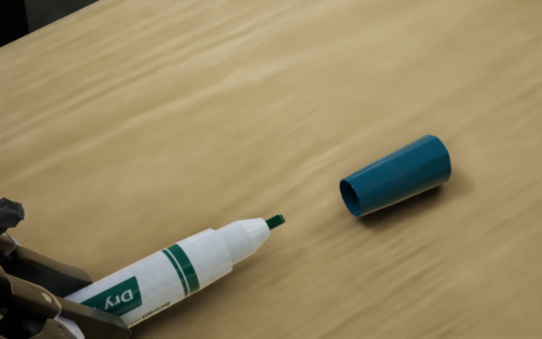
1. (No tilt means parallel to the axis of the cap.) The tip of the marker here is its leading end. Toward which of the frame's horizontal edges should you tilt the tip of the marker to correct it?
Toward the bottom edge
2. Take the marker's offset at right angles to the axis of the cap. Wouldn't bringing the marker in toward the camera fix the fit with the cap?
No
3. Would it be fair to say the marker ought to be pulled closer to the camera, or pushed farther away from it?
pushed
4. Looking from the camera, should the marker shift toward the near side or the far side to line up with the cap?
Far side
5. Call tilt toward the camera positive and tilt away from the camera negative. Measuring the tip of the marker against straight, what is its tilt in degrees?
+3°
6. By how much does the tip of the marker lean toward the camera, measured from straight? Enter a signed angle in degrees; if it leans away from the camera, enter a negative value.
3°
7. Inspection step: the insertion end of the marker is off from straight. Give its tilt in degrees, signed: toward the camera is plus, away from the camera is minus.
3°
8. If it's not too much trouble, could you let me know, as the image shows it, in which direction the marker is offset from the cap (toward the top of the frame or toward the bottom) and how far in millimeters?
Toward the top of the frame, 3.4 mm
